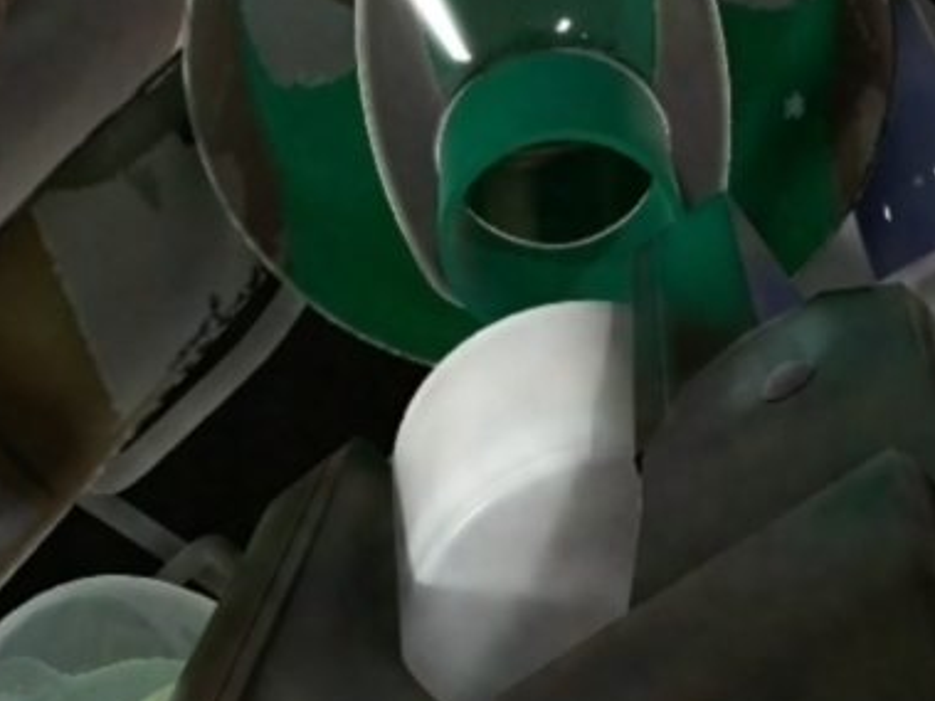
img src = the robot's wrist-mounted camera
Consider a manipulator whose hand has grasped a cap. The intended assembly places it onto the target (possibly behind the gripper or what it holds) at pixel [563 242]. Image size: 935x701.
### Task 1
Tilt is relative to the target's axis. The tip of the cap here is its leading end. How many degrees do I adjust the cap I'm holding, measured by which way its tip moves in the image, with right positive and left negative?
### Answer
4°
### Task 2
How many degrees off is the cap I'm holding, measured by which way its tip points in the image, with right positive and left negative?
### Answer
-4°
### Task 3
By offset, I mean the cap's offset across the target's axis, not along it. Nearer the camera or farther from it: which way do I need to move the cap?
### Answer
Farther from it.
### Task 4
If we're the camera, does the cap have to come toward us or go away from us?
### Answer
away from us
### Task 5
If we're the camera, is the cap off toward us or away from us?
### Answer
toward us
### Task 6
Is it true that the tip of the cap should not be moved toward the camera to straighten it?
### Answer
No
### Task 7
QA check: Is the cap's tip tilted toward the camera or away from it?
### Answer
The tip is tilted 6° away from the camera.
